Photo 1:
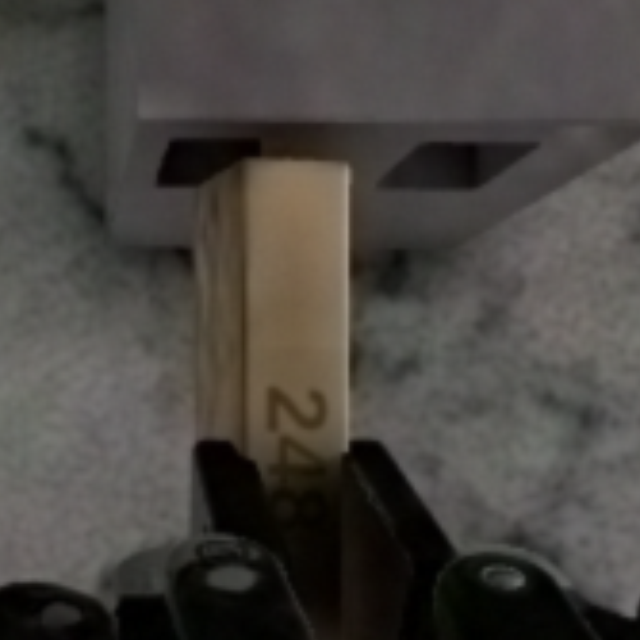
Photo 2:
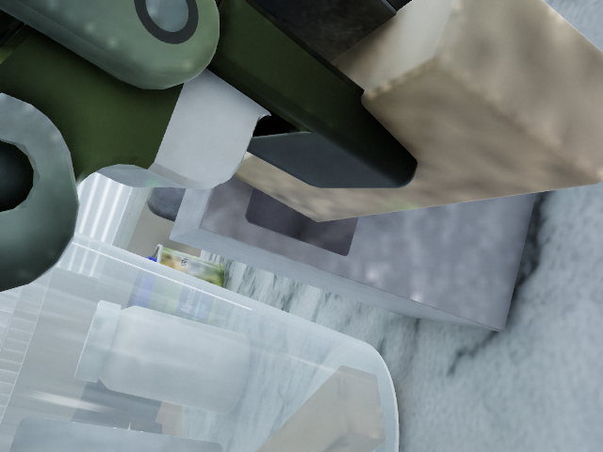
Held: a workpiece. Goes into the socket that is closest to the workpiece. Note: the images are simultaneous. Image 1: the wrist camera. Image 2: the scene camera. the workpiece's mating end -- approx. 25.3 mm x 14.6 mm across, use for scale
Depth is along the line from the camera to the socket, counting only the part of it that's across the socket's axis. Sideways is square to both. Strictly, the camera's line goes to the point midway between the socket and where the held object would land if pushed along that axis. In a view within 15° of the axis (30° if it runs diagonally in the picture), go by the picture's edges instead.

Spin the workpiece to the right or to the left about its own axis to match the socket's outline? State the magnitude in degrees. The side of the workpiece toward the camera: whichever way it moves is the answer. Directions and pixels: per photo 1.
Left, 8°
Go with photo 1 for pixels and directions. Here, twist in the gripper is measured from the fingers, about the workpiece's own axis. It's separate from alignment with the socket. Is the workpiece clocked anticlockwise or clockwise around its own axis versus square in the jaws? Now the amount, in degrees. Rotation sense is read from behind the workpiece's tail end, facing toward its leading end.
Clockwise, 7°
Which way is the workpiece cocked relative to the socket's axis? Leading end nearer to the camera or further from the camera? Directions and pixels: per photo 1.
Nearer
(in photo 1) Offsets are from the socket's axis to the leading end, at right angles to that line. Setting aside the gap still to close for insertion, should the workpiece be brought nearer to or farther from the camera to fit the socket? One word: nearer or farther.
farther
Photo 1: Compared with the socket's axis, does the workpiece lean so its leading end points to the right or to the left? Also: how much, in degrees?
Right, 1°
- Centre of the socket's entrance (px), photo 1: (218, 164)
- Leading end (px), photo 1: (266, 174)
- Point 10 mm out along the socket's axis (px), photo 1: (218, 235)
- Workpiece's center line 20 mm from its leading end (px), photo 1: (264, 324)
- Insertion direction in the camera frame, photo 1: [0.00, -1.00, 0.03]
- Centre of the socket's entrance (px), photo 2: (306, 206)
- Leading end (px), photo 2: (285, 170)
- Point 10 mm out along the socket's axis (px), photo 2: (322, 202)
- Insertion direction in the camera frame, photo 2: [-0.33, 0.06, 0.94]
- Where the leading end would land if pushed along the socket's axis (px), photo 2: (281, 172)
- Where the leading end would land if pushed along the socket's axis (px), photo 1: (266, 149)
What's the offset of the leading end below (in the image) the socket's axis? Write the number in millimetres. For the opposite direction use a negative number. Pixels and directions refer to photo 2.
-9
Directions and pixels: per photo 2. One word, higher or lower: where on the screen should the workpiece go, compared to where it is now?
lower
